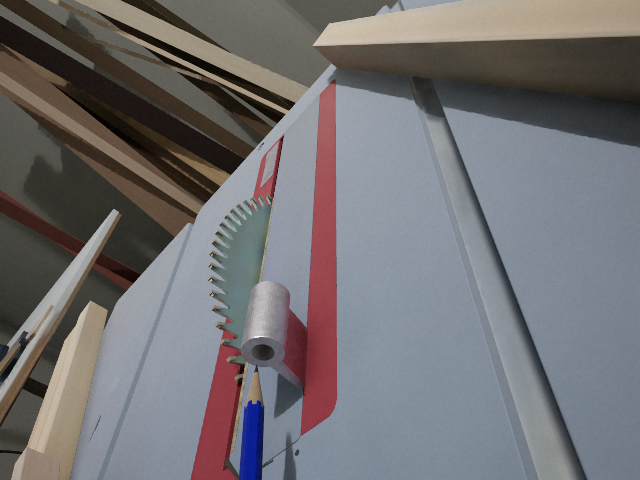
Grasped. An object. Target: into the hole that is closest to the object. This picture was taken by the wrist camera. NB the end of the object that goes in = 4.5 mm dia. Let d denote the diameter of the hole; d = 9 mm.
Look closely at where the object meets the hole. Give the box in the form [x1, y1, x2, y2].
[190, 310, 320, 440]
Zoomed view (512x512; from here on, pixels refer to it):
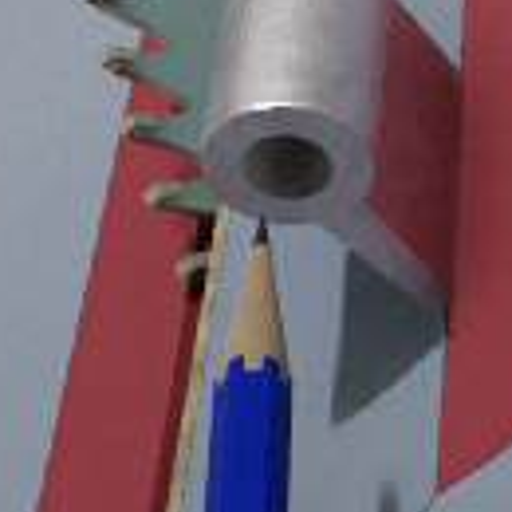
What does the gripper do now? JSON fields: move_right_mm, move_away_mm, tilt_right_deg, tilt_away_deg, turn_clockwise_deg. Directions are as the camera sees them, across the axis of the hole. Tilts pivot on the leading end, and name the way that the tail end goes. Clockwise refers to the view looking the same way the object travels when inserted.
{"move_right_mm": 1.7, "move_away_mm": 4.2, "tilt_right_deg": -3, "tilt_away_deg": 6, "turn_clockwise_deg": 0}
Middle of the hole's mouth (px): [287, 167]
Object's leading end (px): [262, 216]
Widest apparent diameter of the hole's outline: 92 px
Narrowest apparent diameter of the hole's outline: 63 px
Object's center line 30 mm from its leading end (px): [248, 478]
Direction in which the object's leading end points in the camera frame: [-0.06, -0.51, 0.86]
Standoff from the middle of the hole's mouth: 10 mm
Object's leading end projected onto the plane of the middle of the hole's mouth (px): [274, 135]
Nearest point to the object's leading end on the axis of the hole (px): [276, 248]
